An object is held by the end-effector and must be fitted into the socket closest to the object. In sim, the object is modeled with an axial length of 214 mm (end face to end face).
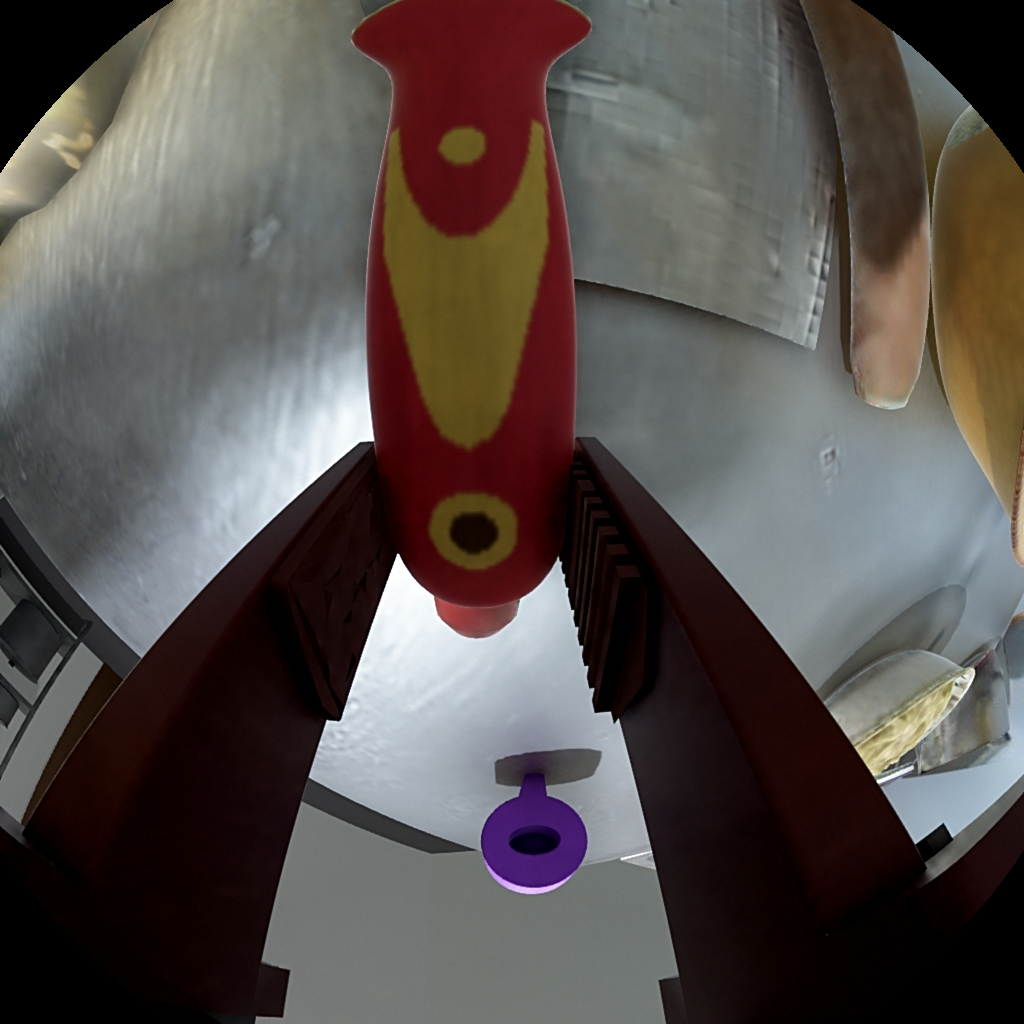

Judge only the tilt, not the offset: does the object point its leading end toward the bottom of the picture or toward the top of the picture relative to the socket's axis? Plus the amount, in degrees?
down, 8 degrees
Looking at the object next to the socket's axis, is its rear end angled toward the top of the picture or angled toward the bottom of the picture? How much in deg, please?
up, 8 degrees
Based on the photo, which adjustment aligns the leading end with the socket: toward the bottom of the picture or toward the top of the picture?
up
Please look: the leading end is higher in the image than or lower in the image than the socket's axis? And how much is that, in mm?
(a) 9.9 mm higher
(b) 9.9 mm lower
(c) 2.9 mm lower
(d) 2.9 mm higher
b
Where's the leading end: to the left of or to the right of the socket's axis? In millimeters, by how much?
left, 20.7 mm
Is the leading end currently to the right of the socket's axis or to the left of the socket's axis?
left
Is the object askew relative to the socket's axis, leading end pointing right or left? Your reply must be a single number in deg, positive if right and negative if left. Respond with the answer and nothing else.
1
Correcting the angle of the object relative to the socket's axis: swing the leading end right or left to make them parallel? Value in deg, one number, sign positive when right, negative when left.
-1
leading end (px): (481, 601)
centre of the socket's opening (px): (534, 839)
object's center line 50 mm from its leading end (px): (469, 317)
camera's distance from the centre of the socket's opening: 28.4 cm
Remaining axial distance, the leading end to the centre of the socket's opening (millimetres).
Unclear when looking along the axis: about 198 to 227 mm. A look from the side would help.
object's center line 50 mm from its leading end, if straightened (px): (471, 318)
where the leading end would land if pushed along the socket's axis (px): (500, 854)
